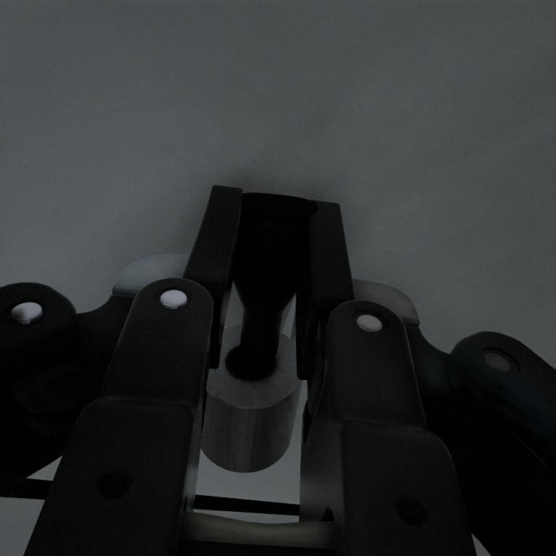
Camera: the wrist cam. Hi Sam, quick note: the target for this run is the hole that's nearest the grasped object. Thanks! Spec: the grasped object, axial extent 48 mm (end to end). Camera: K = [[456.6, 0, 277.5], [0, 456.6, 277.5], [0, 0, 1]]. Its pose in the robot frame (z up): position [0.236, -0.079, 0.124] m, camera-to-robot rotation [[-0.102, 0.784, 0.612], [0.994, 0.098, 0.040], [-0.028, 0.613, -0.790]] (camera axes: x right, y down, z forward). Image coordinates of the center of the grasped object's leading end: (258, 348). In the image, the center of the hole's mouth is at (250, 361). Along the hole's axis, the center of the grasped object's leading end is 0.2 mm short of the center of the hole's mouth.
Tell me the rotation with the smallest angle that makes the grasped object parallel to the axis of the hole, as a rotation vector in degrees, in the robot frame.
[0, -1, 0]

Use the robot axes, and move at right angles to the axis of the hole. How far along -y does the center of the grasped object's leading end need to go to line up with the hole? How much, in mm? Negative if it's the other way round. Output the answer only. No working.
1.8

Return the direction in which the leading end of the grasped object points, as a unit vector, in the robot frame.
[1.00, -0.01, -0.01]

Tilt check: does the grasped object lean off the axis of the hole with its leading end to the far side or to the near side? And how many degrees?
far side, 1 degree

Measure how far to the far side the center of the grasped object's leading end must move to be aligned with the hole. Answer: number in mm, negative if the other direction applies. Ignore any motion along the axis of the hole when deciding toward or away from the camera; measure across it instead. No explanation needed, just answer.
-4.9

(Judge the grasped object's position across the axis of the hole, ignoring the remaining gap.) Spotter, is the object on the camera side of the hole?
No

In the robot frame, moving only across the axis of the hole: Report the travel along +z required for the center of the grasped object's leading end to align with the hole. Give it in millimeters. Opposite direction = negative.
4.9

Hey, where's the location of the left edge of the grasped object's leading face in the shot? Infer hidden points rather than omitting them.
(239, 346)

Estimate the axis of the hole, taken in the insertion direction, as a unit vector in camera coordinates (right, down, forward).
[-0.10, 0.78, 0.61]

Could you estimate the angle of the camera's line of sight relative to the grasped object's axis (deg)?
43 degrees

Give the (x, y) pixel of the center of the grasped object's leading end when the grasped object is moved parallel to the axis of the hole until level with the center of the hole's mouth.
(258, 349)
